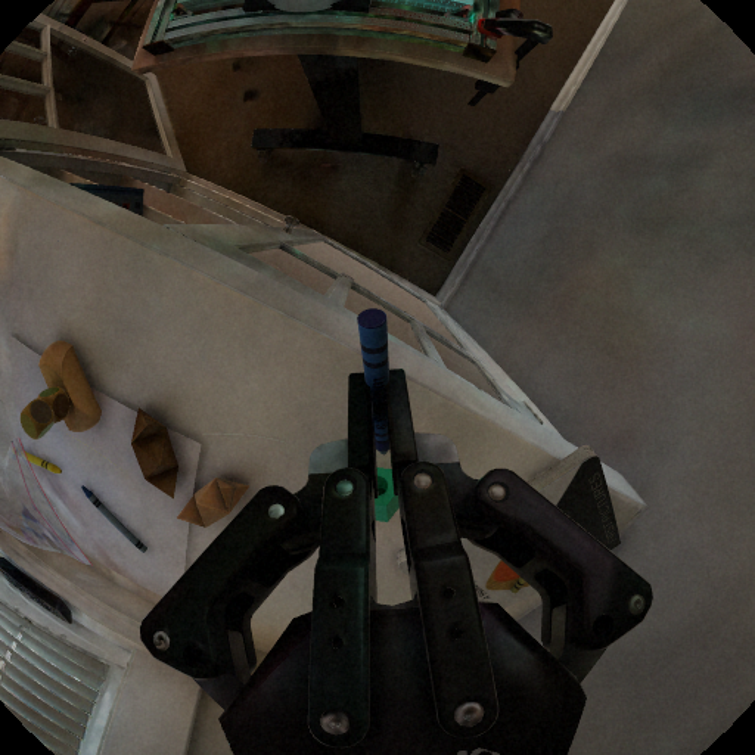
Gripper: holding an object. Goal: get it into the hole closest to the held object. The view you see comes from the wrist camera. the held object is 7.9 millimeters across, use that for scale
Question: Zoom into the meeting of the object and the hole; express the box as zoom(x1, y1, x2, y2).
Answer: zoom(300, 370, 450, 520)
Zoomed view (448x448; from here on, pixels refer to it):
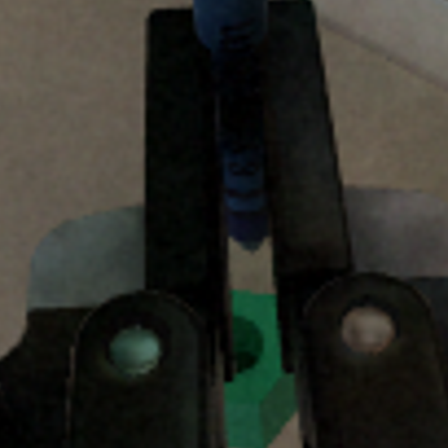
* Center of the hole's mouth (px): (232, 344)
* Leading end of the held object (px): (251, 246)
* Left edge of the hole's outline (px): (202, 347)
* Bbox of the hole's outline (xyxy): [202, 315, 263, 373]
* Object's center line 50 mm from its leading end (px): (236, 70)
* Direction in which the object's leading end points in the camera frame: [0.05, 0.60, 0.80]
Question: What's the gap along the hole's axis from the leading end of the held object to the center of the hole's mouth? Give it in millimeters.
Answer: Can't tell exactly from this far: probably 20 to 40 mm. A closer look would settle it.
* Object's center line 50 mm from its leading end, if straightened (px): (239, 79)
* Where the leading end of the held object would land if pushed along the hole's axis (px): (255, 297)
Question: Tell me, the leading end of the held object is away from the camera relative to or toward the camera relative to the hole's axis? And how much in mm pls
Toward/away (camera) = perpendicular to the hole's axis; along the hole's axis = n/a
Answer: Away, 8 mm
